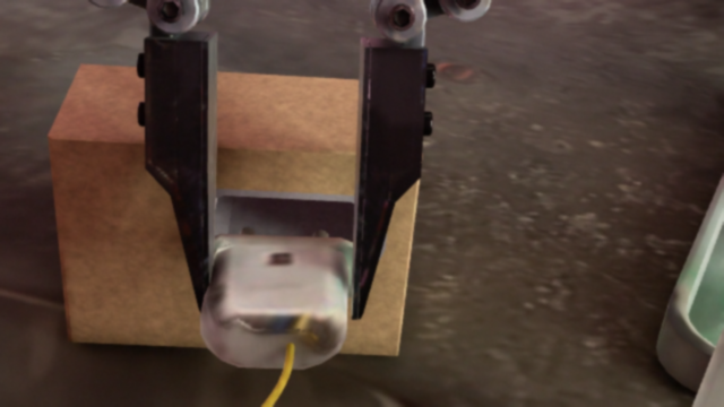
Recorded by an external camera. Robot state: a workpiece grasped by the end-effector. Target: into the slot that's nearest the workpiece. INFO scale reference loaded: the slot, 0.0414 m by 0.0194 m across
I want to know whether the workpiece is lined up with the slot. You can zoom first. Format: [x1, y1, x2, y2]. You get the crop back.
[70, 17, 460, 407]
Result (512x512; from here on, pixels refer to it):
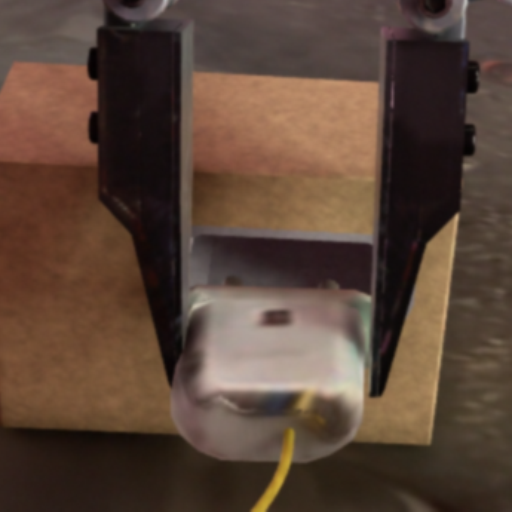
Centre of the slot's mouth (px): (283, 282)
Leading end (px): (281, 283)
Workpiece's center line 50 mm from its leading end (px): (264, 426)
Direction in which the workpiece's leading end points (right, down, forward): [-0.02, -0.41, 0.91]
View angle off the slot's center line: 35 degrees
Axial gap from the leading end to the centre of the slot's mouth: 1.2 mm
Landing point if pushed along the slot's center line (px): (281, 279)
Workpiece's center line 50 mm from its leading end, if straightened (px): (268, 467)
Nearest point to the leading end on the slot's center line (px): (282, 286)
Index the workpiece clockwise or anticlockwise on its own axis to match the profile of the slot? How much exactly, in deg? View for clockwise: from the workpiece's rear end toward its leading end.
Clockwise, 1 degree
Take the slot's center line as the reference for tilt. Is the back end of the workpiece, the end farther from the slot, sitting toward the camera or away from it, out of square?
Toward the camera
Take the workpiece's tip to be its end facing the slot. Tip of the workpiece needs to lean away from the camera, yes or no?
No
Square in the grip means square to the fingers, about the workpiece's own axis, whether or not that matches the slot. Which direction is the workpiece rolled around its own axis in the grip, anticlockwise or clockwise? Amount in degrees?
0 degrees
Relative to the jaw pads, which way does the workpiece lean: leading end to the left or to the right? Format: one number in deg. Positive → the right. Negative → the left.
1
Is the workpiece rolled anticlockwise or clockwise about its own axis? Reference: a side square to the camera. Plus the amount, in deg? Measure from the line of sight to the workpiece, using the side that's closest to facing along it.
Anticlockwise, 5 degrees
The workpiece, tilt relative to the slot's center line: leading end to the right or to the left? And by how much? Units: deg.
Right, 1 degree
